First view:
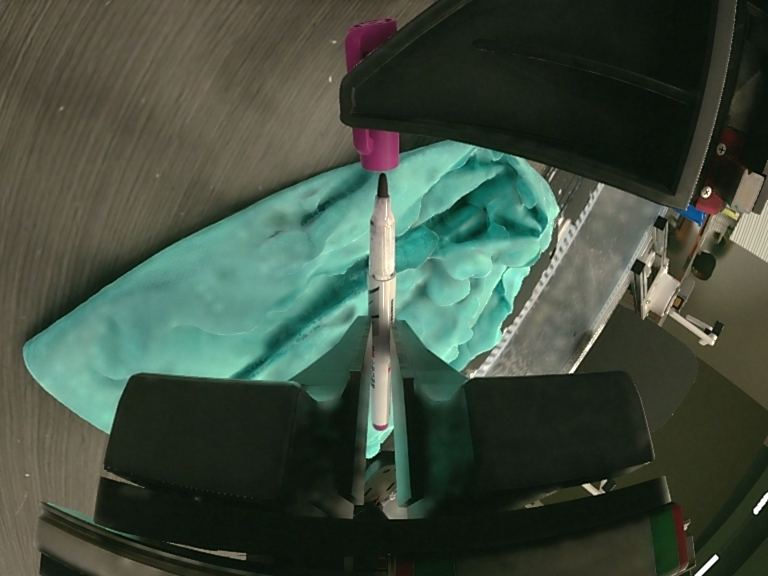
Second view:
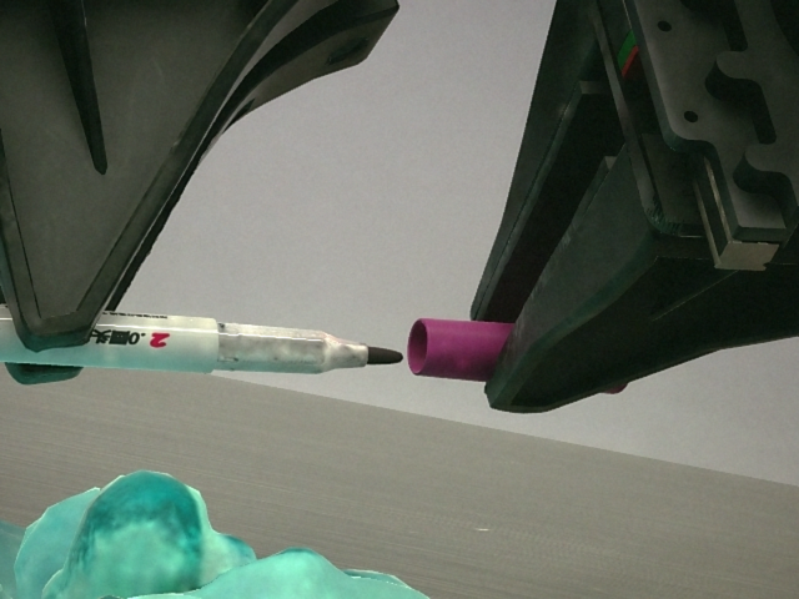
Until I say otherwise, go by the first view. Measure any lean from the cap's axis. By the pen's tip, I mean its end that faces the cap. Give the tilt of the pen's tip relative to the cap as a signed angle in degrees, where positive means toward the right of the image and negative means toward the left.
+3°
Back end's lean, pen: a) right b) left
b
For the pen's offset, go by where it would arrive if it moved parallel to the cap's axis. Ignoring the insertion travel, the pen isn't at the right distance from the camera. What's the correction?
Bring it closer to the camera.
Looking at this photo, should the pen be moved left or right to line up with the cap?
It should be moved left.
